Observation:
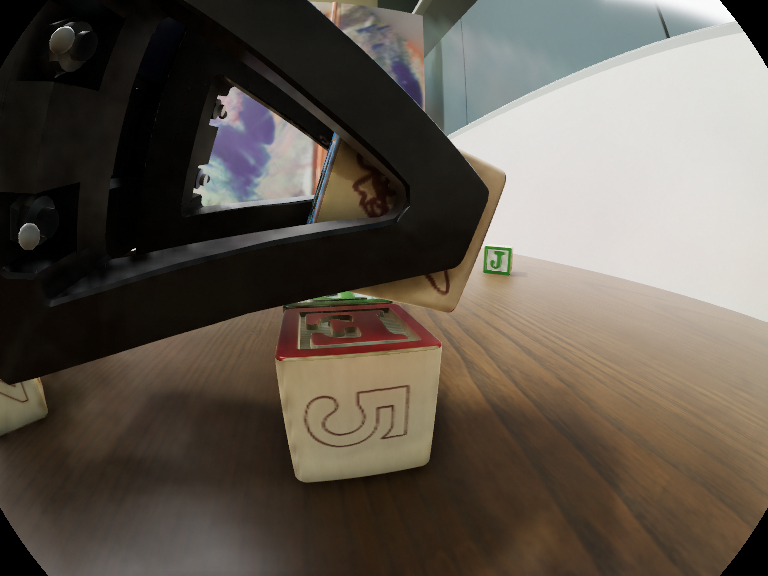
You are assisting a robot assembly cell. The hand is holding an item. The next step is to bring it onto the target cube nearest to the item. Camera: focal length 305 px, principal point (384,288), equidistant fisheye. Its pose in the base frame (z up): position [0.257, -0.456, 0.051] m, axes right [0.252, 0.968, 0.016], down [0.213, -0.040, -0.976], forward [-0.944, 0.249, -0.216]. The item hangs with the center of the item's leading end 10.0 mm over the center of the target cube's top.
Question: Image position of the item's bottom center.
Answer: (366,273)
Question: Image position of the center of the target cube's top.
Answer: (350,324)
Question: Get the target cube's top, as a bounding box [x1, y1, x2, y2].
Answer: [271, 301, 448, 359]
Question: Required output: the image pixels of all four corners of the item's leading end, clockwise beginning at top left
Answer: (302,239), (408,266), (452,317), (296,284)
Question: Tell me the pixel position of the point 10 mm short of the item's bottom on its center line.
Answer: (381,229)
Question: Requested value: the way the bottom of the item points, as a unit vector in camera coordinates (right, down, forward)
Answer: [-0.31, 0.89, 0.32]
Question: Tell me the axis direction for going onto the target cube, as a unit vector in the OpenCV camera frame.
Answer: [-0.02, 0.98, 0.22]
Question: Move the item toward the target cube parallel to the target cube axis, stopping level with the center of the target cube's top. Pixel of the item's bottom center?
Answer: (366,316)
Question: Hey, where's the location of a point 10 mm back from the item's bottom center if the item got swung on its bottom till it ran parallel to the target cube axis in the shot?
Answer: (367,227)
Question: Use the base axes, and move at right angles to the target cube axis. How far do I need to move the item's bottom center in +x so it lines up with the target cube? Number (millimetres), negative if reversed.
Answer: 4.5
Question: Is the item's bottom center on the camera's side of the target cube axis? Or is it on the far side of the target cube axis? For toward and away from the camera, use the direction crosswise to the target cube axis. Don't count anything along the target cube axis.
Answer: Far side
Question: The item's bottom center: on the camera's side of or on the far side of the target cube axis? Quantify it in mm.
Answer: 5.1 mm to the far side
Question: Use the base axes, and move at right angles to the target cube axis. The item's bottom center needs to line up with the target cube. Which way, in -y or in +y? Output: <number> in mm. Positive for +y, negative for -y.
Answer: -4.3
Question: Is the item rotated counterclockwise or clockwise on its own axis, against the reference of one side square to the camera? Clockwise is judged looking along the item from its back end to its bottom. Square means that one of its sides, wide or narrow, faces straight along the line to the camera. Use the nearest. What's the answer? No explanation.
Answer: Counterclockwise
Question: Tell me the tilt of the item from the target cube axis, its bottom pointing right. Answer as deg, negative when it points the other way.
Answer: -17
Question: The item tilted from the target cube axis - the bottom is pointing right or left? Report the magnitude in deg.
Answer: 17° left
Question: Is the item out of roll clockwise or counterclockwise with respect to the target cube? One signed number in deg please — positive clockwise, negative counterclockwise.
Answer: 0
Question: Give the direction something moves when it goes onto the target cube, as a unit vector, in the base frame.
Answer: [0.00, 0.00, -1.00]
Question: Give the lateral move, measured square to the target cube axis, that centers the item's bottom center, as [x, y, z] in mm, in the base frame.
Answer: [4.5, -4.3, 0.0]
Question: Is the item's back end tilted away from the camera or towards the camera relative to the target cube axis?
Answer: Towards
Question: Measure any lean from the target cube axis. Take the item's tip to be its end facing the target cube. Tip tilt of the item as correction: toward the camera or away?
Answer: As correction, the tip should be tilted 9° toward the camera.
